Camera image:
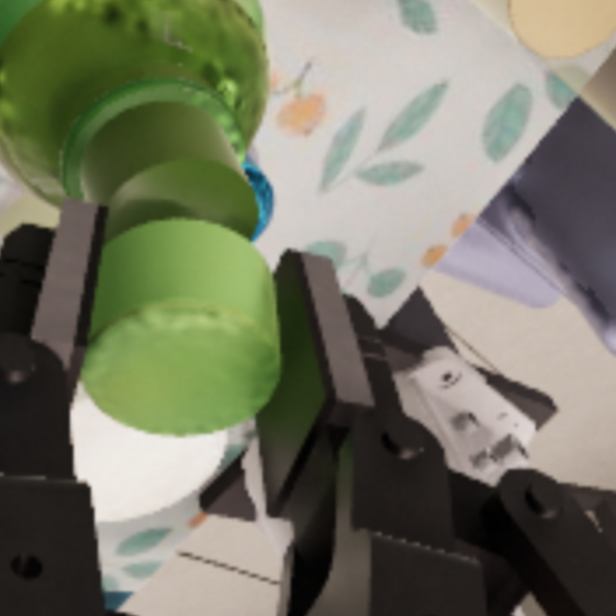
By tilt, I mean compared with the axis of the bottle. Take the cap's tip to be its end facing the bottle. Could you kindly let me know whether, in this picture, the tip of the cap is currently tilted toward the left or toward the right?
The tip is tilted toward the right.
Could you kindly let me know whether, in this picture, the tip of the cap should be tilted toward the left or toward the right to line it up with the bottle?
The tip should be tilted toward the left.
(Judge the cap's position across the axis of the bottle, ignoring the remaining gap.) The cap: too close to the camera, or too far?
Too far
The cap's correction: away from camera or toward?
Toward the camera.
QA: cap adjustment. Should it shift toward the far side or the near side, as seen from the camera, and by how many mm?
Near side, 5.2 mm
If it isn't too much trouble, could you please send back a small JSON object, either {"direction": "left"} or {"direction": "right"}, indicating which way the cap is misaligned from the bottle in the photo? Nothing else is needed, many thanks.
{"direction": "left"}
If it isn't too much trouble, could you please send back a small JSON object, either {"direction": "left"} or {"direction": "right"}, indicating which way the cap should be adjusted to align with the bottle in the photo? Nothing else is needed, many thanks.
{"direction": "right"}
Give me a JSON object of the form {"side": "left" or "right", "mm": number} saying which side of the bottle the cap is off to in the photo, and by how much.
{"side": "left", "mm": 3.3}
